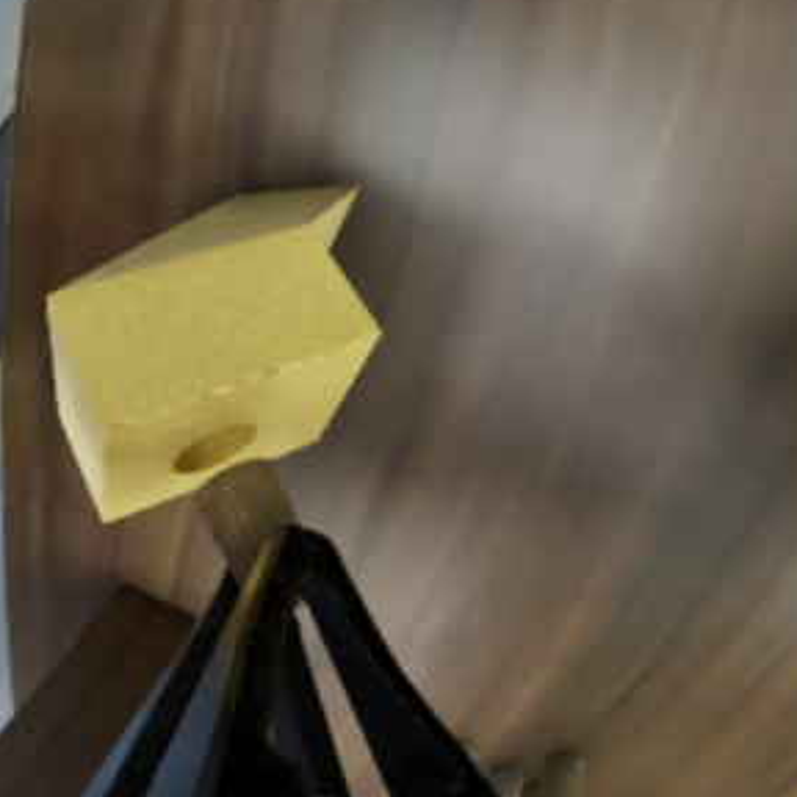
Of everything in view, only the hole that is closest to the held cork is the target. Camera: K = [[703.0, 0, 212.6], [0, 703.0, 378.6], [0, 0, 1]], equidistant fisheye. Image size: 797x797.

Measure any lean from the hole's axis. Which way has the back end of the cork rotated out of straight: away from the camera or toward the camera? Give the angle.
Toward the camera, 5°
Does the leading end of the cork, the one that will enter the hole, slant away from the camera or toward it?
away
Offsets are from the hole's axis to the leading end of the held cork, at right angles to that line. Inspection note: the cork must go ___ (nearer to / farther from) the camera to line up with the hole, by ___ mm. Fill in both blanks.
Farther from, 13 mm
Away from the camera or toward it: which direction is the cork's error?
Toward the camera.
